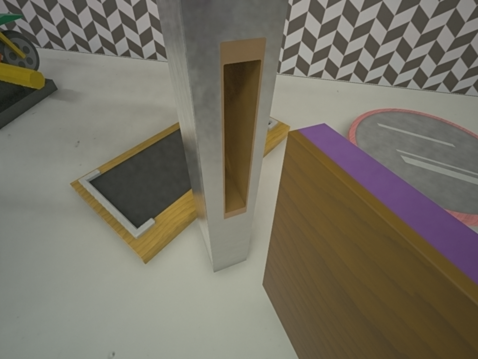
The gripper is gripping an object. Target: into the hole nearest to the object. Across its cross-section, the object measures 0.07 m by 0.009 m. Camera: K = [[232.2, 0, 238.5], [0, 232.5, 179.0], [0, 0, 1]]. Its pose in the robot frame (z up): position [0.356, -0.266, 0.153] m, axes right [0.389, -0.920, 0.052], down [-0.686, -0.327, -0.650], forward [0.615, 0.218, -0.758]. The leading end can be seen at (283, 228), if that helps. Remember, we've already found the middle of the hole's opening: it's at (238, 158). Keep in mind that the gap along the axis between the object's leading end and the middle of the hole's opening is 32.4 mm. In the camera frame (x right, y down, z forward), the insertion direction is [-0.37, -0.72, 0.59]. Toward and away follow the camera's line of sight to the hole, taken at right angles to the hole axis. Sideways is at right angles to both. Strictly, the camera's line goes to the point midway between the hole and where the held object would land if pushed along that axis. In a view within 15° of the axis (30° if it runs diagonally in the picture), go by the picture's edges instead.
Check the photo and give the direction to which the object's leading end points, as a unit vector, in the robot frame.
[0.69, 0.71, -0.13]
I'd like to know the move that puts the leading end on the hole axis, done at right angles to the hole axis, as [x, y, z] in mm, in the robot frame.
[-1.4, 1.4, 0.3]
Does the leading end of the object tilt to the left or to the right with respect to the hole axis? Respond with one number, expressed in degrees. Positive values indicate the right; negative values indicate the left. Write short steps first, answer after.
Leading end at (283, 228)
30 mm back along its center line: (355, 335)
If it were straight, that would be at (347, 339)
The difference has a component of 8.8 px to the right
At about 4.52 px/mm, that's 8.8 / 4.52 = 1.9 mm
Its back end leans asin(1.9 / 30) = 4° that way, so its leading end points to the left
Answer: -4
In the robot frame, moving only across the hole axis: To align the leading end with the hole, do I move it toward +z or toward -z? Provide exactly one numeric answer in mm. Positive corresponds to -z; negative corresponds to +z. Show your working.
Move to the right ≈ -1.7 mm, along [0.65, -0.65, 0.40]
Move further from the camera ≈ -1.0 mm, along [0.28, -0.29, -0.92]
z: -1.7 × 0.4 + -1.0 × -0.92 = 0.2 mm
Answer: -0.2
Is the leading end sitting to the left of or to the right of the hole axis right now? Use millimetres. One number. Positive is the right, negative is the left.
1.7
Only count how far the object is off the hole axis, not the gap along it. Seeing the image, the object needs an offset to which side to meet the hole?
The left
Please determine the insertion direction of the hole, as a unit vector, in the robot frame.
[0.71, 0.70, 0.00]
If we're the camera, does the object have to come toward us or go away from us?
toward us
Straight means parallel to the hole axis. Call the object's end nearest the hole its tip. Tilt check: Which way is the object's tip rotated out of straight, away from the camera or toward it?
The tip is rotated 6° away from the camera.
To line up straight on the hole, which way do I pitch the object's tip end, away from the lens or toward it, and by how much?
Toward the lens, 6°
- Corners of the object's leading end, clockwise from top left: (287, 130), (324, 122), (281, 275), (261, 284)
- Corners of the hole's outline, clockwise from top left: (223, 64), (261, 59), (245, 206), (225, 213)
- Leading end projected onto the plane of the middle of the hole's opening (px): (242, 158)
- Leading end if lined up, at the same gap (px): (277, 230)
